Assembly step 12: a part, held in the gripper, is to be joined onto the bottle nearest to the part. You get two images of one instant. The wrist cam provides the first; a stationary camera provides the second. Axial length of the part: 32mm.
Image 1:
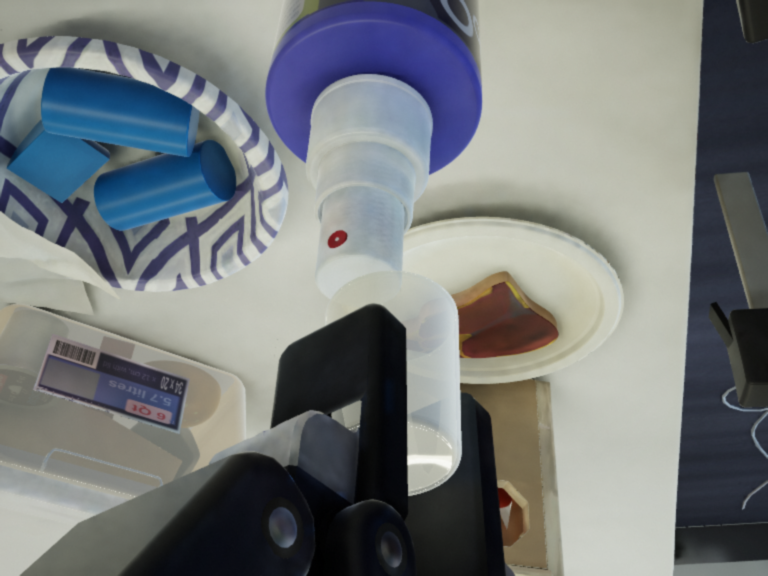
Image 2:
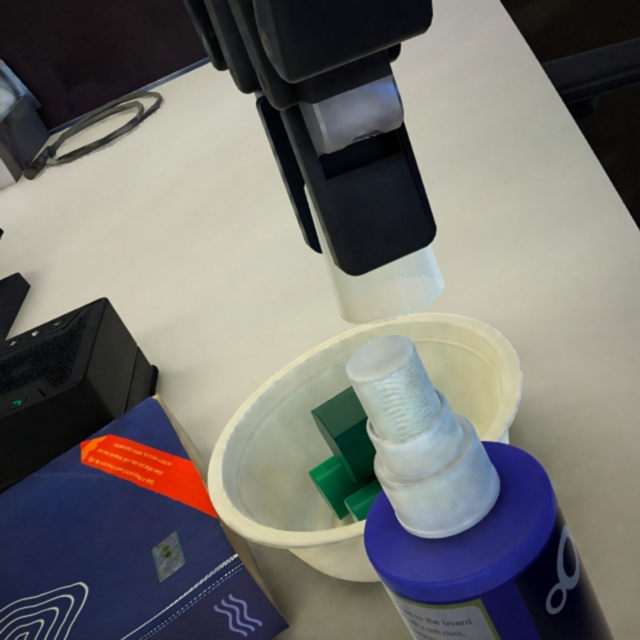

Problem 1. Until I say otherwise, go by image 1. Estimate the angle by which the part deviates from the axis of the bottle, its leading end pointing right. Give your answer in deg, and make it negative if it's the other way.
-3

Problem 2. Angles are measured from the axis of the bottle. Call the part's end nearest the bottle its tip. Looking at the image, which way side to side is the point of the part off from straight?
Left

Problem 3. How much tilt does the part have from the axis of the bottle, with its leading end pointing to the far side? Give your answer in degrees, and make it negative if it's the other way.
10

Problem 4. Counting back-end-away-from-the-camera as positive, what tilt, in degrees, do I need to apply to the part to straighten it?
10 degrees

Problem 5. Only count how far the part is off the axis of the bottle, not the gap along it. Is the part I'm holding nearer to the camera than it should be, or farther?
It's nearer than it should be.

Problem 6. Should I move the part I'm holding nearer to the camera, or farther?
I should move it farther.

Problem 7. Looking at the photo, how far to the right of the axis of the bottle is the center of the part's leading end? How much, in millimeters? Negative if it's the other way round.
6.9

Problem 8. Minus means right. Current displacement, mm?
-6.9 mm
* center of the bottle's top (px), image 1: [358, 283]
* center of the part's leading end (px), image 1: [391, 319]
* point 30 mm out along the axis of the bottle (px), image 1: [345, 417]
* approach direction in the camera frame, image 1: [0.06, -0.79, 0.61]
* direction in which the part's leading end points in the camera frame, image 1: [0.00, -0.68, 0.74]
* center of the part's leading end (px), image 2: [391, 299]
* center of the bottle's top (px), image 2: [378, 356]
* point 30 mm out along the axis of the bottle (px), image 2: [326, 250]
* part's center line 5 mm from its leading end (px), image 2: [385, 279]
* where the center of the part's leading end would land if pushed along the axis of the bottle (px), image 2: [410, 338]
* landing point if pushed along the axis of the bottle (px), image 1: [394, 270]

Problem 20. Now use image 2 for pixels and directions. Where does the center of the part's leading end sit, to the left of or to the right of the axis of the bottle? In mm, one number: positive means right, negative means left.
8.5
